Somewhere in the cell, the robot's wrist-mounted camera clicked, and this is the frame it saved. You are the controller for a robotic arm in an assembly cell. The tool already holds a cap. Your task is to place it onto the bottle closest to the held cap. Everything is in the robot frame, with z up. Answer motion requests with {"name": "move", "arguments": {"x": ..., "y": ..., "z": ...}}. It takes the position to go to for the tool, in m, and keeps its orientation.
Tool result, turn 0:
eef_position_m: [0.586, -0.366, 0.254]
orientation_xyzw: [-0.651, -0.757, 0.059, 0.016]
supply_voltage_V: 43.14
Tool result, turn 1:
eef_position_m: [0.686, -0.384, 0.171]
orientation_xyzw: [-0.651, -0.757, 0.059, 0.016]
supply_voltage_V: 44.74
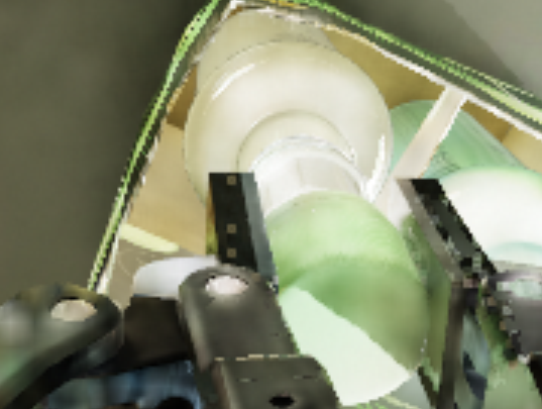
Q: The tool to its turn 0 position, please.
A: {"name": "move", "arguments": {"x": 0.586, "y": -0.366, "z": 0.254}}
